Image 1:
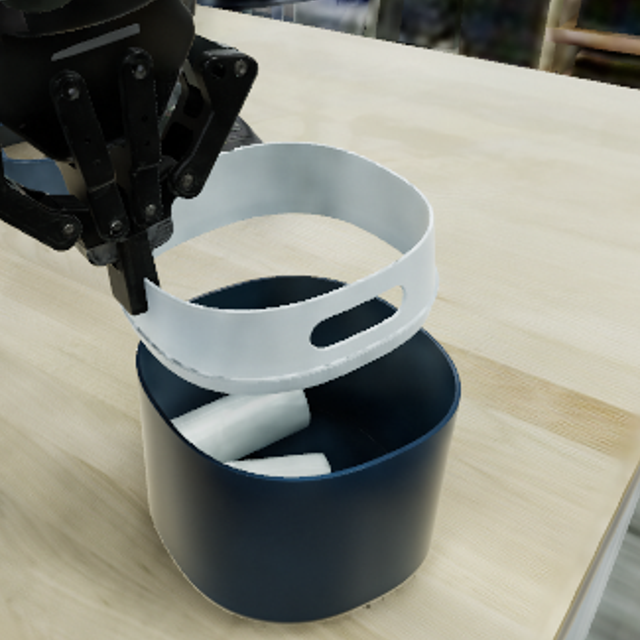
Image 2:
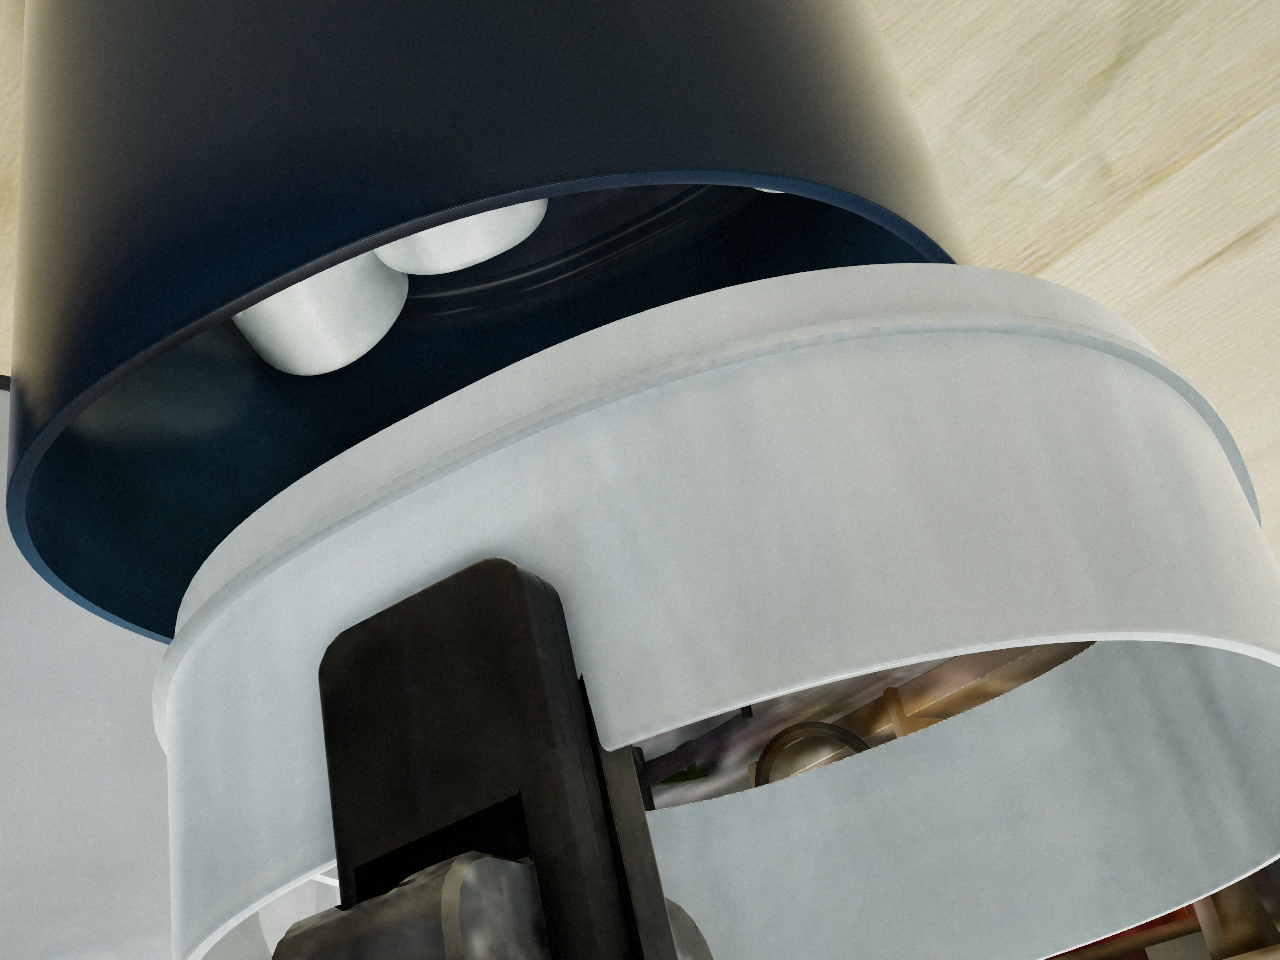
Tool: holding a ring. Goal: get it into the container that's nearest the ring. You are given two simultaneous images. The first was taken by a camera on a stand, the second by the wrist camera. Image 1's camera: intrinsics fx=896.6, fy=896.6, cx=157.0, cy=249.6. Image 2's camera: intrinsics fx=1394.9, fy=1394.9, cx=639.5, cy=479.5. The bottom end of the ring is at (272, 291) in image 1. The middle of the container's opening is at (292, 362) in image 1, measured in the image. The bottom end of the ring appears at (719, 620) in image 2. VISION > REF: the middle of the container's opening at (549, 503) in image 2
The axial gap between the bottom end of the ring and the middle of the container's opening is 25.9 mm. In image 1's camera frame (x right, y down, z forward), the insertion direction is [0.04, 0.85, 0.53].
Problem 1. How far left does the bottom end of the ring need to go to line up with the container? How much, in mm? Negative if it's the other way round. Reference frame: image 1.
-10.3
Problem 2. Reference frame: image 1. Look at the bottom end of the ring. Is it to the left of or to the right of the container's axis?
Left
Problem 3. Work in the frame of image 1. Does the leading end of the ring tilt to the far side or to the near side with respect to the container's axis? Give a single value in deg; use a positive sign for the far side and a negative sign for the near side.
1
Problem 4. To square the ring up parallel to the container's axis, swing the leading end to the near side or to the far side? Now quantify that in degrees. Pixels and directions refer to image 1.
1° to the near side
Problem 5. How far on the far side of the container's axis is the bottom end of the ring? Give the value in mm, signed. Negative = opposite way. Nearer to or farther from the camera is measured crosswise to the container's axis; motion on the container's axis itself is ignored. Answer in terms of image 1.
18.0
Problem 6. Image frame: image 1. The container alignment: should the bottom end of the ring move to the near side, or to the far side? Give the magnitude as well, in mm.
18.0 mm to the near side
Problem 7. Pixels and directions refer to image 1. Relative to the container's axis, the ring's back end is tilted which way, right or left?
Left
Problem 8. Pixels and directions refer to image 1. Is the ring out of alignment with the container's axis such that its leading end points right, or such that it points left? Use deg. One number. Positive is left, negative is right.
-6
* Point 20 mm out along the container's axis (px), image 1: (294, 327)
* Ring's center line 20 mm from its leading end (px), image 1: (269, 254)
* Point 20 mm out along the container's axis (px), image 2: (573, 628)
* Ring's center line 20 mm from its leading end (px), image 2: (753, 758)
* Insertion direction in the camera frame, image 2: [-0.20, -0.87, 0.45]
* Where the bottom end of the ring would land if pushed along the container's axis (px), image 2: (678, 454)
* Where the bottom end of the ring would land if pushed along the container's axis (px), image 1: (271, 337)
